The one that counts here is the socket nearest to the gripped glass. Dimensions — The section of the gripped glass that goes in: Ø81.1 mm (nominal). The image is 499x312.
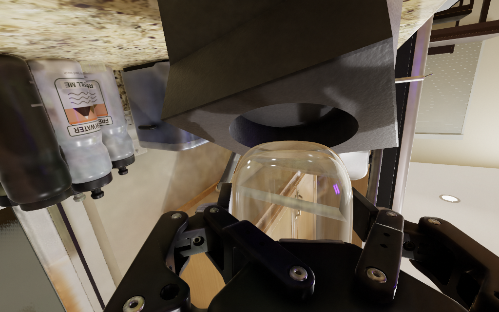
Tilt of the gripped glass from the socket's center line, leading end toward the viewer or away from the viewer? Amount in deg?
toward, 8.4°

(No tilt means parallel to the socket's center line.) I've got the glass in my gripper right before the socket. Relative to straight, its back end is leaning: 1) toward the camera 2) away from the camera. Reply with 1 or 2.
2

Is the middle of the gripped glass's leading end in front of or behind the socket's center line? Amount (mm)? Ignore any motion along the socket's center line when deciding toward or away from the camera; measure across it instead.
behind, 13 mm

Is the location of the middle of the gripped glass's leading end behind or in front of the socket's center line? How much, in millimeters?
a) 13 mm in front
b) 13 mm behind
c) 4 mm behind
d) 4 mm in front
b

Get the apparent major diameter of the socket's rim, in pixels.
129 px

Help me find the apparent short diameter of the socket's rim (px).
50 px

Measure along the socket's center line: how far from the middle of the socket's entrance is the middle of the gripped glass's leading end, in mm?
4 mm

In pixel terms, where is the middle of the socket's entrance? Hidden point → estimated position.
x=290, y=134

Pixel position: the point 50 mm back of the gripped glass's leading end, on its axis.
x=289, y=215

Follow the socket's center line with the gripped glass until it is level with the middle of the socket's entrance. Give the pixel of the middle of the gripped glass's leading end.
x=289, y=141

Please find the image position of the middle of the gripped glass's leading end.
x=289, y=146

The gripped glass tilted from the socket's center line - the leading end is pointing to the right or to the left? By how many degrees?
right, 0.3°

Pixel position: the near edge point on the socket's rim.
x=290, y=103
